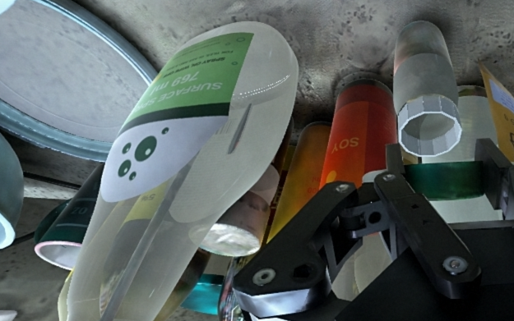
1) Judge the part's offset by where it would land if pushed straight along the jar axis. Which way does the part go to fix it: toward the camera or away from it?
Away from the camera, 7.4 mm.
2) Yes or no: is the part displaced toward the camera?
Yes
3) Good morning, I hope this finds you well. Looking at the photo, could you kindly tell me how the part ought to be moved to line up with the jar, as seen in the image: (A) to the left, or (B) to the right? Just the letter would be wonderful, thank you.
A
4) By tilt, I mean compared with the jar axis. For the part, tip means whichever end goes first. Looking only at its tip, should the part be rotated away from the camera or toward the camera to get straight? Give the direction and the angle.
Away from the camera, 40°
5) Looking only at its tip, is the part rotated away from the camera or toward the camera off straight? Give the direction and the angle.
Toward the camera, 40°
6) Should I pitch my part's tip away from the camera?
Yes.
